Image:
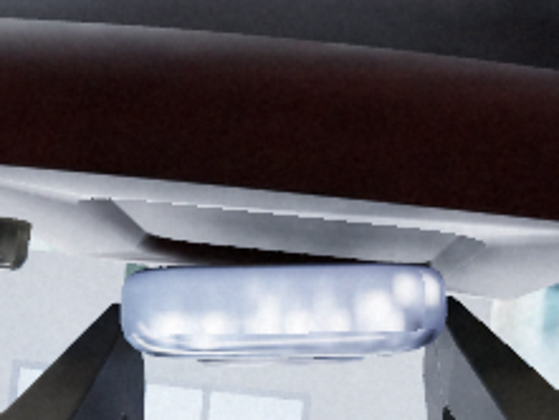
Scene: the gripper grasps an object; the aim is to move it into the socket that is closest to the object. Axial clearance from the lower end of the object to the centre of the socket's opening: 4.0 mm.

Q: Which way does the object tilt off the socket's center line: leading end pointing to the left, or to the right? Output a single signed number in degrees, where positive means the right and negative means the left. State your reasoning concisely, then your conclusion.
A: Leading end at (279, 279)
10 mm back along its center line: (281, 354)
If it were straight, that would be at (272, 353)
The difference has a component of 9.5 px to the right
At about 7.54 px/mm, that's 9.5 / 7.54 = 1.3 mm
Its tail end leans asin(1.3 / 10) = 7° that way, so its leading end points to the left
Answer: -7

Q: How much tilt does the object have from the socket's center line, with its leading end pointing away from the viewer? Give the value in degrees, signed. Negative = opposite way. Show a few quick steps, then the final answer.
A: If it were straight, the object would be seen about 84° from end-on
It's seen about 85° from end-on
Its tail end leans 85 - 84 = 1° away from the viewer, so its leading end points toward the viewer
Answer: -1

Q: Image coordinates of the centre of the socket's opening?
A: (283, 249)

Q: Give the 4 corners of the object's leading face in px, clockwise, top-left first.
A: (111, 264), (457, 258), (395, 289), (155, 293)

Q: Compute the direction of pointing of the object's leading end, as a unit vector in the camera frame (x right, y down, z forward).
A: [-0.03, -0.99, 0.12]

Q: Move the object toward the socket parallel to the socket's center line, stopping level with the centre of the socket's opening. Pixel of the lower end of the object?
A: (283, 249)
